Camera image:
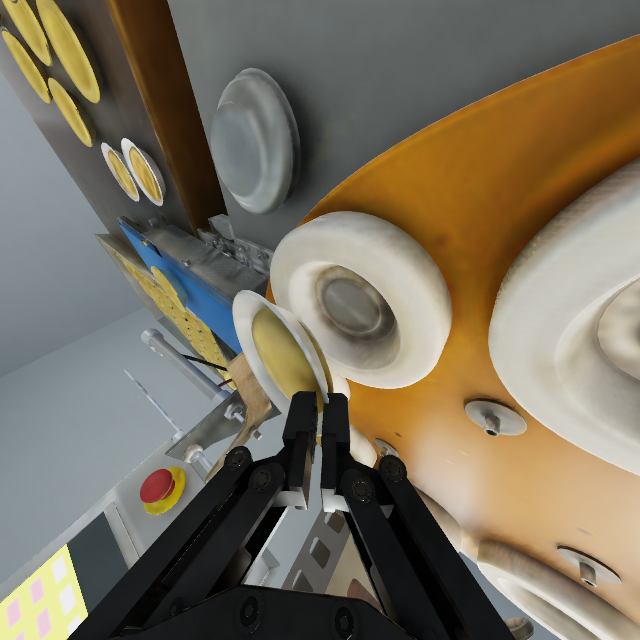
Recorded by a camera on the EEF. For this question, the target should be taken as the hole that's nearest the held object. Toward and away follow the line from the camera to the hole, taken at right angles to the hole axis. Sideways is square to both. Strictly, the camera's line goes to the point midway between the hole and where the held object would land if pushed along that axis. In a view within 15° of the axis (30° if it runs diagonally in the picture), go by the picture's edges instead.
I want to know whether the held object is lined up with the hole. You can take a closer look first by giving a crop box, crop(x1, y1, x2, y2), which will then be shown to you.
crop(190, 170, 450, 430)
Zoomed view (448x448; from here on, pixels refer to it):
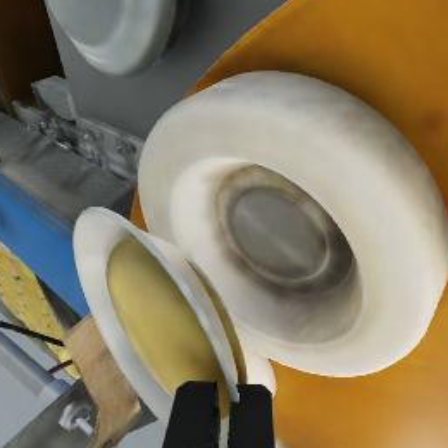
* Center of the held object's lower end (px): x=183, y=312
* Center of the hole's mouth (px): x=254, y=262
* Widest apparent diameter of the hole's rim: 224 px
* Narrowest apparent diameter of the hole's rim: 139 px
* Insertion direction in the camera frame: [0.60, -0.56, 0.57]
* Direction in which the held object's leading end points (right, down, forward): [0.72, -0.40, 0.57]
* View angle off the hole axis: 52 deg
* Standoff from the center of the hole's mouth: 26 mm
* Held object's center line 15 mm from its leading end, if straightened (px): x=147, y=348
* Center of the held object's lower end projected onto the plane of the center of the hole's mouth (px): x=235, y=262

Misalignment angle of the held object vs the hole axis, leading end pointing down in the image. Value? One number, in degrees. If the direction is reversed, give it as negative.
12

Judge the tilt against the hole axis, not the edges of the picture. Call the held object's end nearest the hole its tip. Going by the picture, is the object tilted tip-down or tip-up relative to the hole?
tip-down

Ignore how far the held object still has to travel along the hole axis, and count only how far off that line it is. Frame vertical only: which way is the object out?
Toward the top

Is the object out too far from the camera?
Yes

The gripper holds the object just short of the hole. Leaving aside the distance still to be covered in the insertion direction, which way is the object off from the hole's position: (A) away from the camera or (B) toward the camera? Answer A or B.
A
